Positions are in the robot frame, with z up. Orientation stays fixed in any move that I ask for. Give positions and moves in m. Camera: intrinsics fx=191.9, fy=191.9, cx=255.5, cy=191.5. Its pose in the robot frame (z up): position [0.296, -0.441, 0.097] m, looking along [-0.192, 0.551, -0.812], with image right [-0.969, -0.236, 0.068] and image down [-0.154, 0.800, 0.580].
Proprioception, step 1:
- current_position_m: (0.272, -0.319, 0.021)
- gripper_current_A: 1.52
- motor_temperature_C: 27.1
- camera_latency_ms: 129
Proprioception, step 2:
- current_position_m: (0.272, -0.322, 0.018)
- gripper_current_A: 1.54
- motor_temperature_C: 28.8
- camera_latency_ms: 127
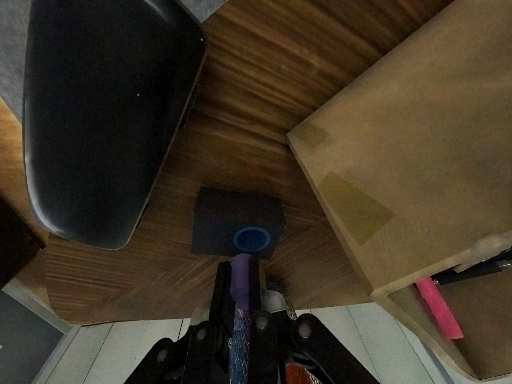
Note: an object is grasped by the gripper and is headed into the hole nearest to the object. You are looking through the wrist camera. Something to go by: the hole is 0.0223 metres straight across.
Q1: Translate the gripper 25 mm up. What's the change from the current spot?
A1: (0.000, 0.000, 0.025)
